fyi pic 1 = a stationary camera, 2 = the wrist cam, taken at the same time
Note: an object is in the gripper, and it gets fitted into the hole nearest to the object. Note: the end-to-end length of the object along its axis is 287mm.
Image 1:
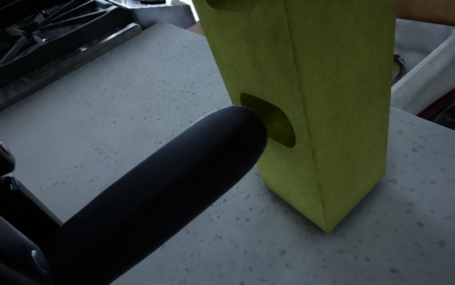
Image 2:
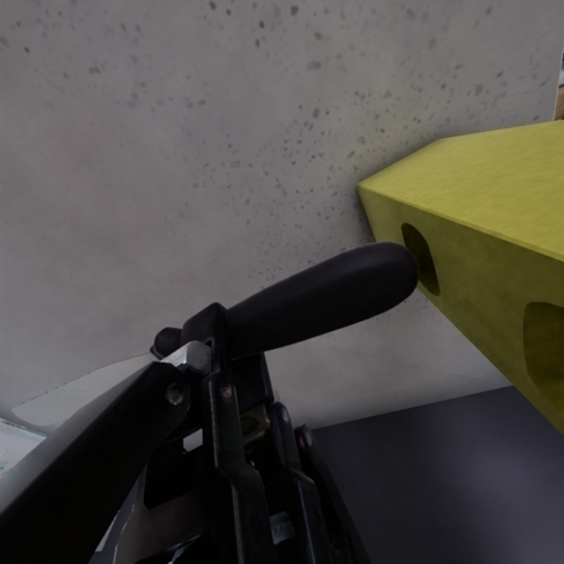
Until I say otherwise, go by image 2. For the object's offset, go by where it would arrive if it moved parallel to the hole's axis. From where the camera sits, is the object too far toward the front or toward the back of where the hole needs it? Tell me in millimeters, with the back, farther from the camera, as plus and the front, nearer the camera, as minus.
-2.6 mm

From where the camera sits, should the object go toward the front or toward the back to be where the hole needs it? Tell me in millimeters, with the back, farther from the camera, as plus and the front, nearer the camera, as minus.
+2.6 mm
